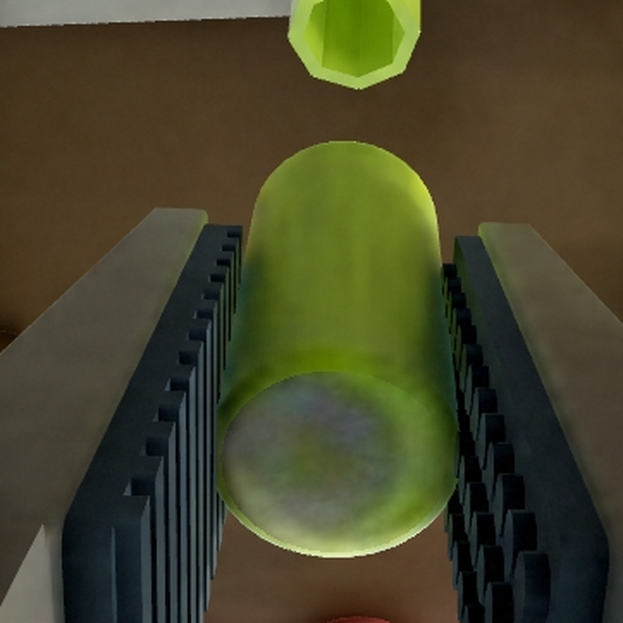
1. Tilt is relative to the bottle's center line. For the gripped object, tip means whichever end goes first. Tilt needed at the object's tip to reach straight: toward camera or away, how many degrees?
Toward, 16°
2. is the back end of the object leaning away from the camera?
no
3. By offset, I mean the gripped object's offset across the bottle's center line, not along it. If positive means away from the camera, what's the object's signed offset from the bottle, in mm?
+6.1 mm
